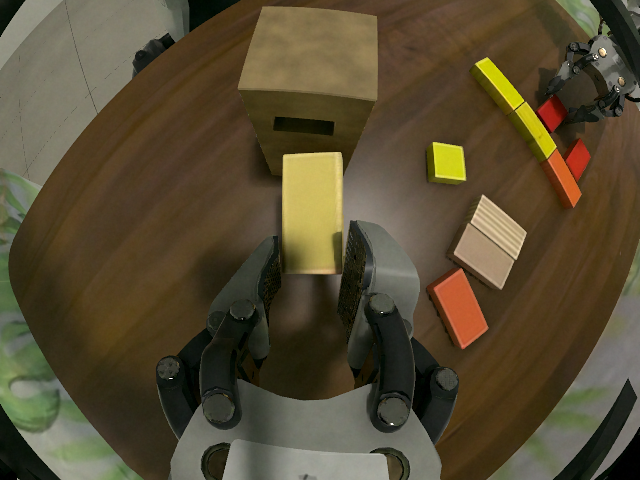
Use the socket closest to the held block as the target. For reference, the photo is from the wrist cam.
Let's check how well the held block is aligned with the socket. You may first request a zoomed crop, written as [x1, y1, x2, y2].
[200, 90, 430, 320]
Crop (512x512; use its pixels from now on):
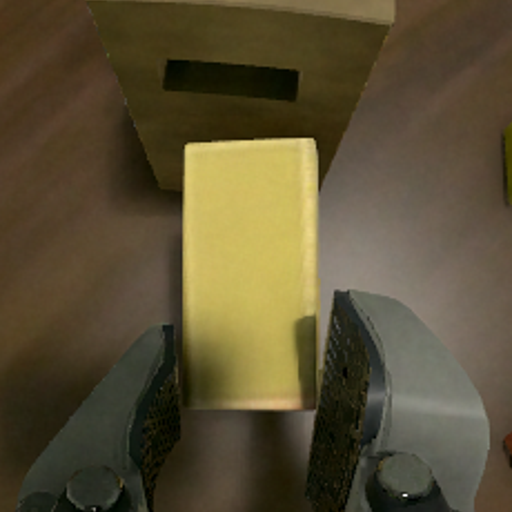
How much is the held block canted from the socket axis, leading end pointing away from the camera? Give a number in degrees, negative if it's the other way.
-4
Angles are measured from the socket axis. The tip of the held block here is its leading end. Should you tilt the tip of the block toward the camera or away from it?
away
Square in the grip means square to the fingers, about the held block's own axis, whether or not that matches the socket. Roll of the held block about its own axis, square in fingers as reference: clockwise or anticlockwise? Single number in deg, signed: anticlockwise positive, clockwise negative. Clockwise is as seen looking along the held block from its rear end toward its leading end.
9
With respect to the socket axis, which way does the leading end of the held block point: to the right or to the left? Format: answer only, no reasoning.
Left
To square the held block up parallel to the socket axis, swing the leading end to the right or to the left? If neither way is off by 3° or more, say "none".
Right
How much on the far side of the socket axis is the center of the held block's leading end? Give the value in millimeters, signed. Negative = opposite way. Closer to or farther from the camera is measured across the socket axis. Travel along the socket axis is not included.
16.4
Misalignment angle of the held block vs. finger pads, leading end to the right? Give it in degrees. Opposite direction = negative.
-2
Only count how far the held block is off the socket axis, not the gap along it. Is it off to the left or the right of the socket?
right
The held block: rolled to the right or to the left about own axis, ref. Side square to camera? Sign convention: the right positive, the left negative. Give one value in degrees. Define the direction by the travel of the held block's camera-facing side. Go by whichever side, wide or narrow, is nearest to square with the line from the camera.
-9
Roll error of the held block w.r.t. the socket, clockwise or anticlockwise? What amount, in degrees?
10° anticlockwise
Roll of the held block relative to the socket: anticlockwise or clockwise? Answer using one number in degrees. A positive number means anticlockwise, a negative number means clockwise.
10
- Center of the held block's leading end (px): (253, 148)
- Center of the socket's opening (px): (228, 80)
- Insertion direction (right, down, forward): [0.09, -0.99, 0.07]
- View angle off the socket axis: 63°
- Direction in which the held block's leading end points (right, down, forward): [0.00, -1.00, -0.01]
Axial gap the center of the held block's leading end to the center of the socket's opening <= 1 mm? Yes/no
No
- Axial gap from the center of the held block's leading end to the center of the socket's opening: 8.8 mm
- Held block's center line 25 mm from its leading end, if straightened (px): (242, 251)
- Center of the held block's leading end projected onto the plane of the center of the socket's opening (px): (256, 114)
